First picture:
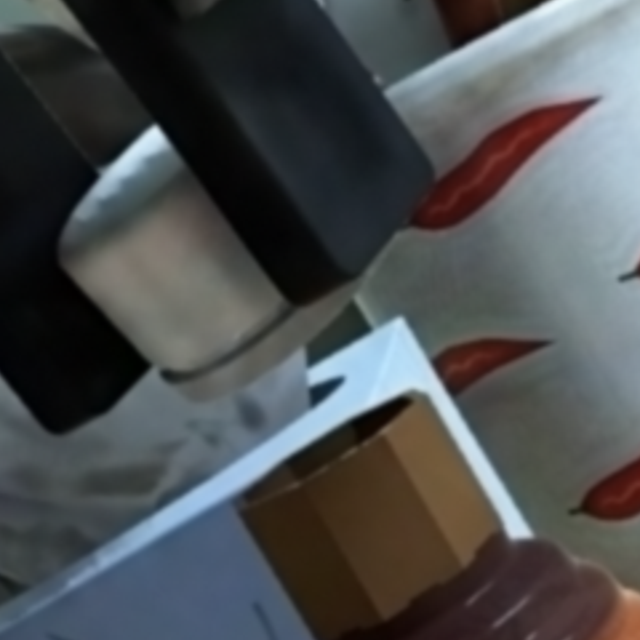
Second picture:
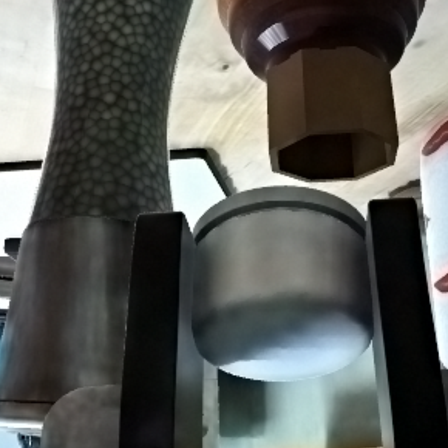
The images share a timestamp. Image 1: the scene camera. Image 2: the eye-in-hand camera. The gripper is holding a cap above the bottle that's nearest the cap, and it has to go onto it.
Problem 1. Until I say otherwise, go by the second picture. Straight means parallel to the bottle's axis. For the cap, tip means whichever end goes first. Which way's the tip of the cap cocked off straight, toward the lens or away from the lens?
Away

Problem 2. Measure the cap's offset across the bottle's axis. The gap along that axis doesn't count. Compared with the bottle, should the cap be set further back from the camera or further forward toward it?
Further back

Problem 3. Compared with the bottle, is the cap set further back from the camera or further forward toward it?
Further forward

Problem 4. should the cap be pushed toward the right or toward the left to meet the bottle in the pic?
toward the right

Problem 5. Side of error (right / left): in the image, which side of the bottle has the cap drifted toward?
Left
